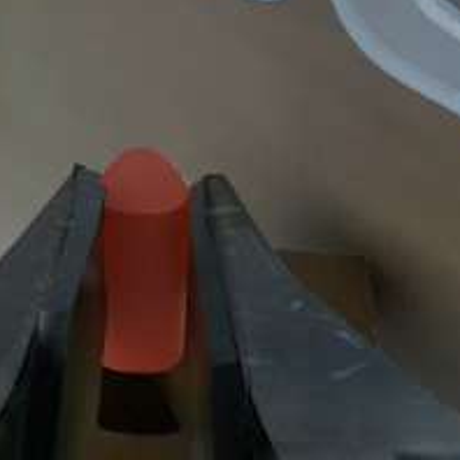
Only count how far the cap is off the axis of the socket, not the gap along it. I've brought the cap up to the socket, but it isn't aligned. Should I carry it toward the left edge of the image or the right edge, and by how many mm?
The right edge, 1.4 mm
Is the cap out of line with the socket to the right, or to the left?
left
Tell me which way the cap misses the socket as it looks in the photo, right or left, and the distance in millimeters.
Left, 1.4 millimeters
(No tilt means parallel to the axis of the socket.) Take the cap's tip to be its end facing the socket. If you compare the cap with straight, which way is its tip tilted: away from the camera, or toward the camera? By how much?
Toward the camera, 10 degrees
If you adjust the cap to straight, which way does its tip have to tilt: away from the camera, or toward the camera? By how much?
Away from the camera, 10 degrees
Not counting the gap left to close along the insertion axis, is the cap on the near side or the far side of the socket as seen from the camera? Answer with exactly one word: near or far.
far
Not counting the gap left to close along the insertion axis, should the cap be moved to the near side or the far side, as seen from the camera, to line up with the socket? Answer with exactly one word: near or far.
near
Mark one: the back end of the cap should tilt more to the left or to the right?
right
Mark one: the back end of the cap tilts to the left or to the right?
left
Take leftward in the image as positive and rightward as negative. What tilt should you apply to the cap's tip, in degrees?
7°
